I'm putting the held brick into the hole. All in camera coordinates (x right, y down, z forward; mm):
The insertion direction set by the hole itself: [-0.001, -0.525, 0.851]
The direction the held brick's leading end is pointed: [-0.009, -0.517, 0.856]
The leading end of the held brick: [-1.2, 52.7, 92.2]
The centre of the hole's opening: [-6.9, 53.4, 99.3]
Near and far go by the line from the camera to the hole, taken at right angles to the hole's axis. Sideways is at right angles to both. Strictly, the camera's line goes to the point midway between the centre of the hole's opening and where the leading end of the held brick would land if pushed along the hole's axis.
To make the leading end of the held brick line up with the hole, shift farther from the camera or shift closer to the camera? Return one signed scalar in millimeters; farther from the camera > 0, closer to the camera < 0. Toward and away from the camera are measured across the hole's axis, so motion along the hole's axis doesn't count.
+5
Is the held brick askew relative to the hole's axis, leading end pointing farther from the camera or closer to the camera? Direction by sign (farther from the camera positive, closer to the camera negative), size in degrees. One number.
+1
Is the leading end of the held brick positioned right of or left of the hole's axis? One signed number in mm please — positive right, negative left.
+6
